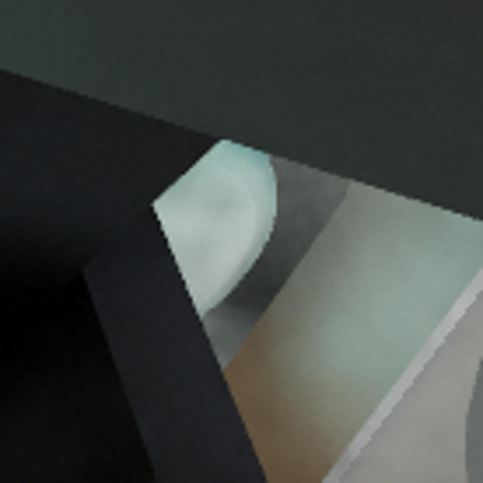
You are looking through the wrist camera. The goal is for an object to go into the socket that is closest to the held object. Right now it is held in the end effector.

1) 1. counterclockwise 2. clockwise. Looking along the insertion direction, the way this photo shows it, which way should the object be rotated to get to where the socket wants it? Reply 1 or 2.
2
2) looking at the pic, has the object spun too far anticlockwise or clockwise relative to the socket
anticlockwise
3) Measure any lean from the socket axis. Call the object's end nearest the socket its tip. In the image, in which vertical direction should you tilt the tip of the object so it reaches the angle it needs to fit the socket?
Up
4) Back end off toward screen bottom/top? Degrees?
Toward screen top, 2°
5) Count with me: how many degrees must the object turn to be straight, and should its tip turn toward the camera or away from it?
2 degrees, toward the camera.
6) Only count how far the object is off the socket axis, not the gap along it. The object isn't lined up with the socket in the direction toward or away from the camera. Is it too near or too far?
Too near
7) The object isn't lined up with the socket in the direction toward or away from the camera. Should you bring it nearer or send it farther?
Farther
